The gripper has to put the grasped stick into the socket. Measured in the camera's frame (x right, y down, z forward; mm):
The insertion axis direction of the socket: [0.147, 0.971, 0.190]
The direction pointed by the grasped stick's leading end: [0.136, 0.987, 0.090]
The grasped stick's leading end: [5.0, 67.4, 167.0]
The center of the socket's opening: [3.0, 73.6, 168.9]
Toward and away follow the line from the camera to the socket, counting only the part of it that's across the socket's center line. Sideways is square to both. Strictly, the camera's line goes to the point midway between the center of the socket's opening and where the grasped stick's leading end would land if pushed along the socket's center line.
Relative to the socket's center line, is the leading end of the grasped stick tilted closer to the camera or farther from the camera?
closer
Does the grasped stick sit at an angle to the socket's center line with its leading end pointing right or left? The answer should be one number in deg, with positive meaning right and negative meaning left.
-1
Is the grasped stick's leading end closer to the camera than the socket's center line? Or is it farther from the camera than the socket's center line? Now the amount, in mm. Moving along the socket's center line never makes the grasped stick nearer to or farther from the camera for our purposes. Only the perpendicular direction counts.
0.9 mm closer
